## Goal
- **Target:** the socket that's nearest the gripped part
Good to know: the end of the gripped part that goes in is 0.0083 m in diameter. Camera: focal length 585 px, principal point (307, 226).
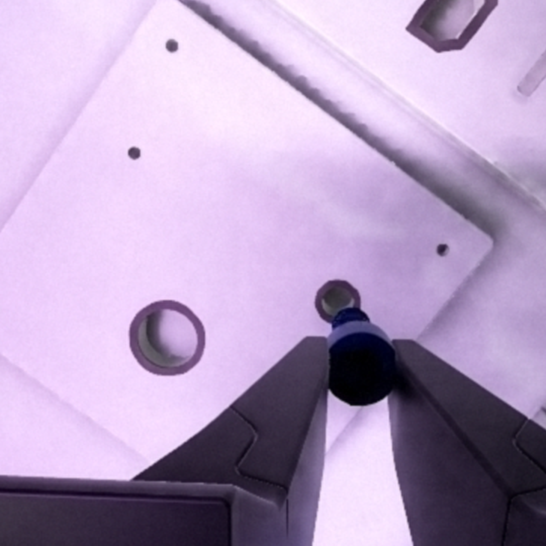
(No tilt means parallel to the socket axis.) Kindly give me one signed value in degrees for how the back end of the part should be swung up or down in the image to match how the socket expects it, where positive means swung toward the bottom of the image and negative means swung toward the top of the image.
+1.7°

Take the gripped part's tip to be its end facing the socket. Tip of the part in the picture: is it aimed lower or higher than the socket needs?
lower

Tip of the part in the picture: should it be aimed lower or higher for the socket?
higher

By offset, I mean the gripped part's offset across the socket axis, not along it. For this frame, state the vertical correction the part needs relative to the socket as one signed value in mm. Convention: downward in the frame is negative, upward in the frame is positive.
-4.1 mm

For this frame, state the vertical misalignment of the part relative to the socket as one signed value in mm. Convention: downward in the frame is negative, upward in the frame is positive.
+4.1 mm

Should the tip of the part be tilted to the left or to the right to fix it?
The tip should be tilted to the right.

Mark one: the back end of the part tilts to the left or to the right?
right

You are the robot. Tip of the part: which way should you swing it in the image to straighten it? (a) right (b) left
a

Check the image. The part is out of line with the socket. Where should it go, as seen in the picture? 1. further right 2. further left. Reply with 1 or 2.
2

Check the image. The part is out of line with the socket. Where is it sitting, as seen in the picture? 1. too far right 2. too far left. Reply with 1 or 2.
1

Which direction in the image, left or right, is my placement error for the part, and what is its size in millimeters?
Right, 2.4 mm
